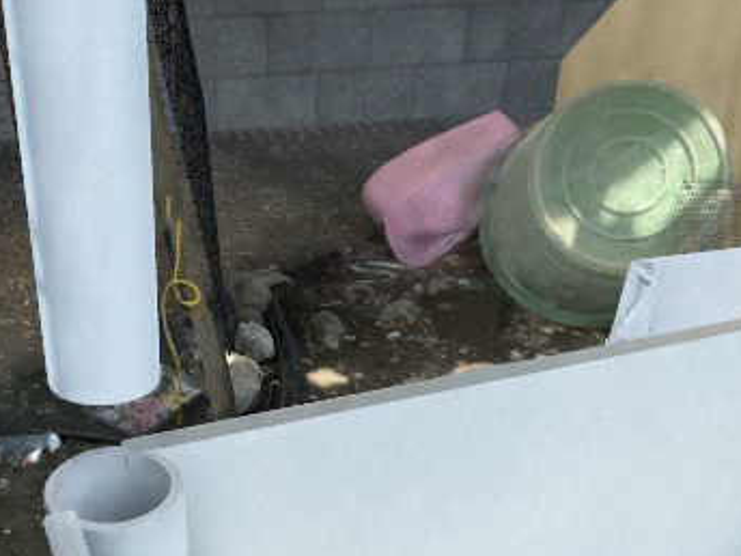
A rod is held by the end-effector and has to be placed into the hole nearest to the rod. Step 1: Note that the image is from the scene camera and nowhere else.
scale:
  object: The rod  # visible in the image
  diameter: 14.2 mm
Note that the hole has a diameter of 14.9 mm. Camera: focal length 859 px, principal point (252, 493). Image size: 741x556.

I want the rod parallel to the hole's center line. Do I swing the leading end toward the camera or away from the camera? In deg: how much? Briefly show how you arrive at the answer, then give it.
If it were straight, the rod would be seen about 59° from end-on
It's seen about 64° from end-on
Its top leans 64 - 59 = 5° away from the camera, so its leading end points toward the camera
Final answer: 5 deg away
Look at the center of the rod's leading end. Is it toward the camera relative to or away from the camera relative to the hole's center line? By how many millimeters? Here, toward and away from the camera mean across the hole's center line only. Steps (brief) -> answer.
Leading end at (105, 380), hole at (113, 485)
Gap along the axis ≈ 12.1 mm
Pushed straight in, it lands at (114, 456)
Its miss has a component of 28.7 px away from the camera
Scale that way ≈ 4.41 px/mm
Offset = 28.7 / 4.41 = 6.5 mm
Final answer: 6.5 mm away
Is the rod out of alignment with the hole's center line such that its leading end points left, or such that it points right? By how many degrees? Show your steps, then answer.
Leading end at (105, 380)
30 mm back along its center line: (85, 133)
If it were straight, that would be at (75, 139)
The difference has a component of 10.8 px right
At about 9.31 px/mm, that's 10.8 / 9.31 = 1.2 mm
Its top leans asin(1.2 / 30) = 2° that way, so its leading end points left
Final answer: 2 deg left
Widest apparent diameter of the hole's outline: 115 px
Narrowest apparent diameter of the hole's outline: 68 px
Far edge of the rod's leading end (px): (101, 357)
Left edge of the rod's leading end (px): (48, 384)
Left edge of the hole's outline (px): (55, 492)
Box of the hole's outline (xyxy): [56, 452, 170, 522]
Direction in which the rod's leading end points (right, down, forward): [-0.02, 0.83, 0.55]
